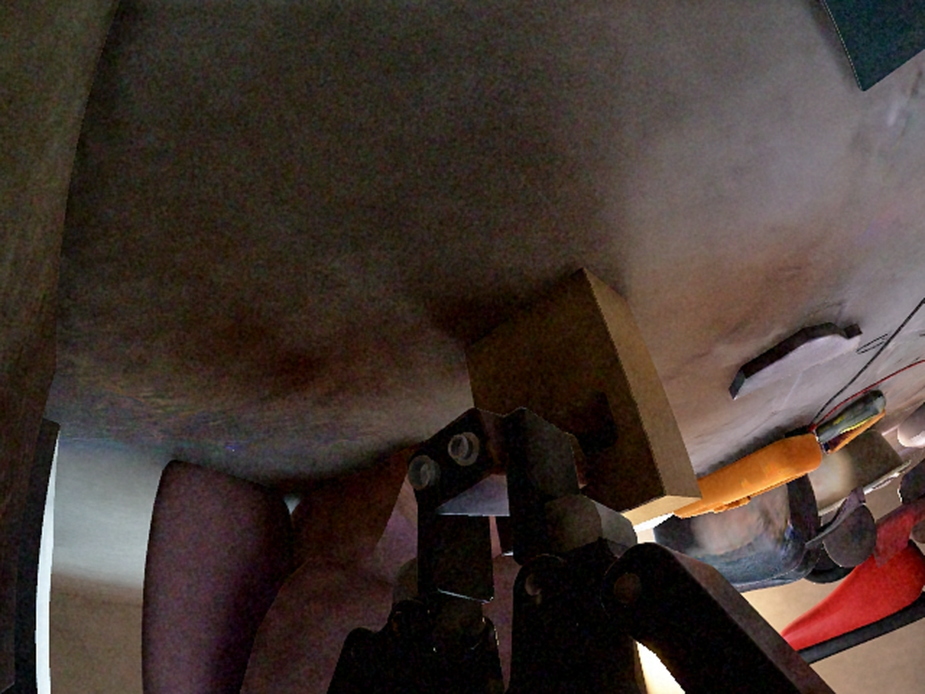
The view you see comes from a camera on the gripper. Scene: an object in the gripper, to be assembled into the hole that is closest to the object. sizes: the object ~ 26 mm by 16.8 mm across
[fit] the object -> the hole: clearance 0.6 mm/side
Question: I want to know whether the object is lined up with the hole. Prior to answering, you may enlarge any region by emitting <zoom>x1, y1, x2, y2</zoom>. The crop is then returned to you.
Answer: <zoom>350, 320, 700, 670</zoom>
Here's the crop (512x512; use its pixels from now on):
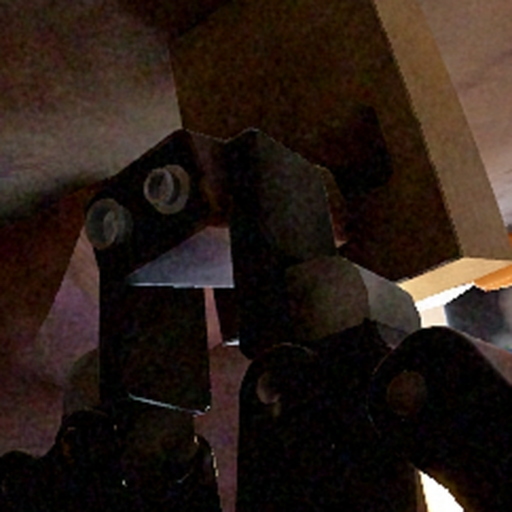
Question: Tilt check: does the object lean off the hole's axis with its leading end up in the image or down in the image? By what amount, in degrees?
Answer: 1 deg up
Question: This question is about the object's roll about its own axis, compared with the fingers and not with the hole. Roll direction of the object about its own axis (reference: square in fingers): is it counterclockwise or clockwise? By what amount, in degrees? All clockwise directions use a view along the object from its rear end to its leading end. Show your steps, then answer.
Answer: Across its leading end, its midline runs from [279, 193] to [308, 264]
Square in the fingers, that would run from [282, 192] to [305, 266]
So it's rolled about 5° counterclockwise
So: 5 deg counterclockwise
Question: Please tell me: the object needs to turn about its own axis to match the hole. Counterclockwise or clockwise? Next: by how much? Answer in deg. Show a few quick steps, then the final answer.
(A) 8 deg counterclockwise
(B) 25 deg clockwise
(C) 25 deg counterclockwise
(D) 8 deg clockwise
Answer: Across its leading end, its midline runs from [279, 193] to [308, 264]
Matched to the hole, that would run from [283, 191] to [304, 266]
So it's rolled about 8° counterclockwise
So: D
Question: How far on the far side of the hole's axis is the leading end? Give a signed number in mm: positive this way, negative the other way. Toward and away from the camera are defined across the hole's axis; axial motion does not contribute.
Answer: +3.5
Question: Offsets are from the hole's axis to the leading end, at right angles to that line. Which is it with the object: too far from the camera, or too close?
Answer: Too far from the camera, 3.5 mm.
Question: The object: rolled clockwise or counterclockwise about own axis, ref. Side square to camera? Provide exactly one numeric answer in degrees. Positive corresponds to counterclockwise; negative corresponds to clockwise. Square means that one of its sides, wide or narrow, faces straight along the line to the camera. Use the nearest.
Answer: +34
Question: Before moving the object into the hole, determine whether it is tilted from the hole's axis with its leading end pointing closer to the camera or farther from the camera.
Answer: Farther
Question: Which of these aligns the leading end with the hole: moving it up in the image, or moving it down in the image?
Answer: Up
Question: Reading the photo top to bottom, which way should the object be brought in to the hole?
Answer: Toward the top
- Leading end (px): [294, 228]
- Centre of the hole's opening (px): [329, 165]
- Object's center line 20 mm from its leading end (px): [236, 221]
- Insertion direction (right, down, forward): [0.71, 0.29, 0.64]
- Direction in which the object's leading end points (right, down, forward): [0.67, 0.28, 0.69]
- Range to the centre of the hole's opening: 14.5 cm
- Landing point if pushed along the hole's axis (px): [300, 229]
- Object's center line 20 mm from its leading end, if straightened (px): [231, 218]
